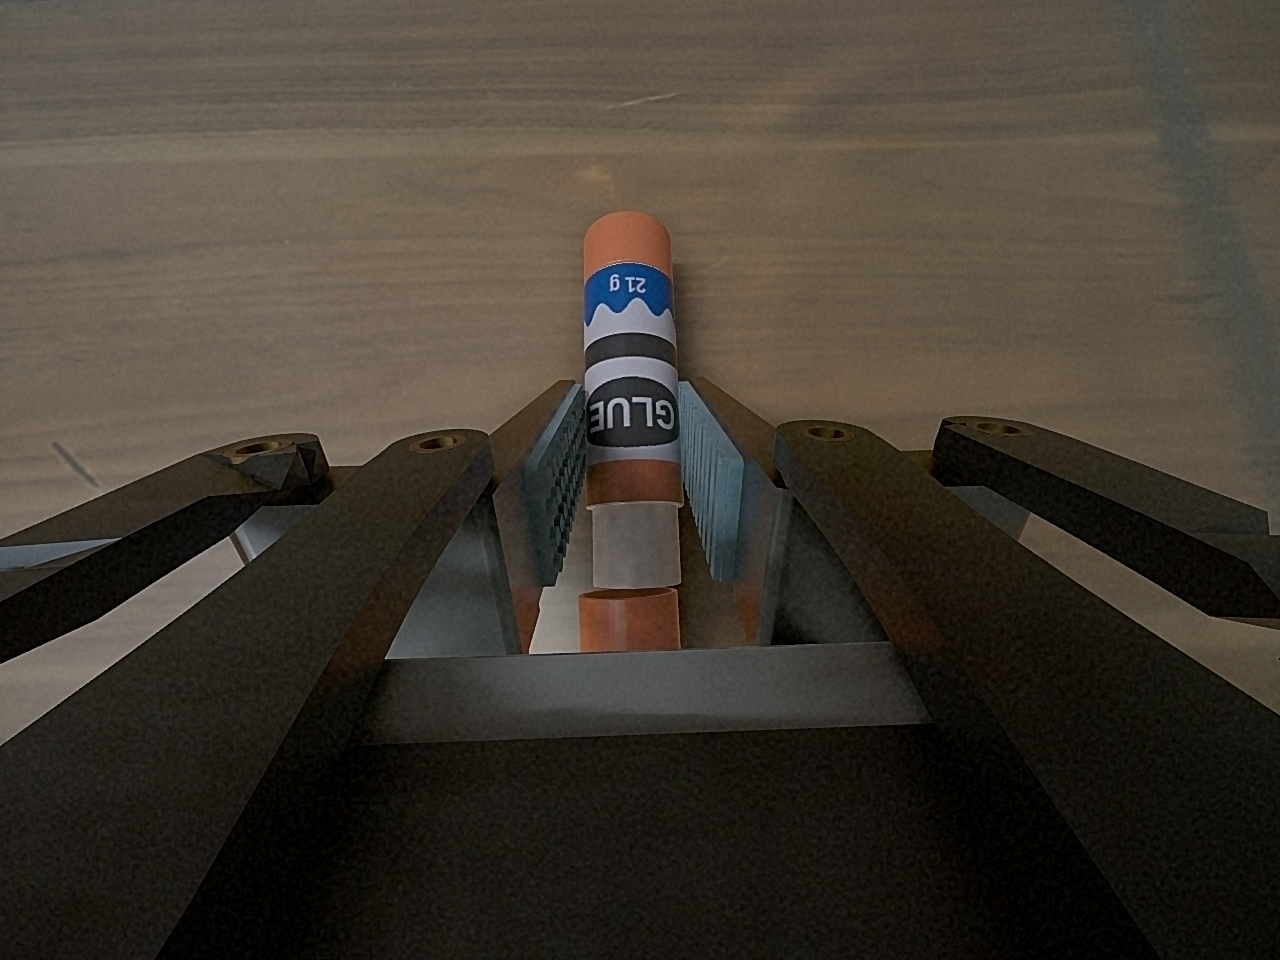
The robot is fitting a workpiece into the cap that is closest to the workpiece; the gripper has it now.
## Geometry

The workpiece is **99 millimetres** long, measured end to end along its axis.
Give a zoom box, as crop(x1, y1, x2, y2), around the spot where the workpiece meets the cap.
crop(520, 290, 900, 670)
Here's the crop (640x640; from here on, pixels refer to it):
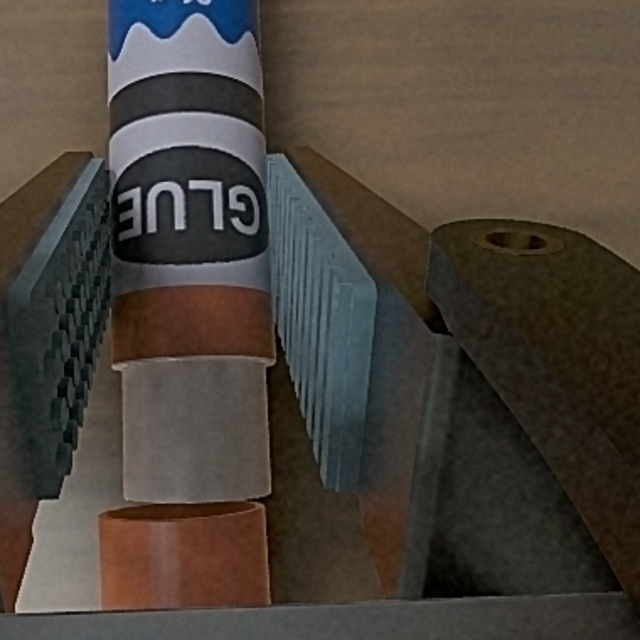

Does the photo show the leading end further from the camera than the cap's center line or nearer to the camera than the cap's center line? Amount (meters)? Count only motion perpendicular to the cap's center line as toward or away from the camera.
Hard to tell from this view: somewhere between 0.011 m nearer and 0.000 m. A closer look or another angle would help.

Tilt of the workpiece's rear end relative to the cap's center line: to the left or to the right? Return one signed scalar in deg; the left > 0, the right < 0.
-1

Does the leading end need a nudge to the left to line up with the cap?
Yes

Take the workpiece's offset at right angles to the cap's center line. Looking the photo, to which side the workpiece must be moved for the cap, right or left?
Left

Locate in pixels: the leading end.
(197, 494)

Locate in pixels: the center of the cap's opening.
(181, 509)

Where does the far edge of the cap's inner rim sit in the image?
(182, 501)

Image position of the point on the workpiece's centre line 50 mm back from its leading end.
(188, 186)

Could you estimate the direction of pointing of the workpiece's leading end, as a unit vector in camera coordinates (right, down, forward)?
[0.03, 0.99, -0.15]

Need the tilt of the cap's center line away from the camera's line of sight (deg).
84°

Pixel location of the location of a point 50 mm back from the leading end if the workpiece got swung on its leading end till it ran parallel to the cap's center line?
(181, 188)

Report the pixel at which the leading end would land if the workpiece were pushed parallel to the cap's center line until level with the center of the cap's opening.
(198, 509)
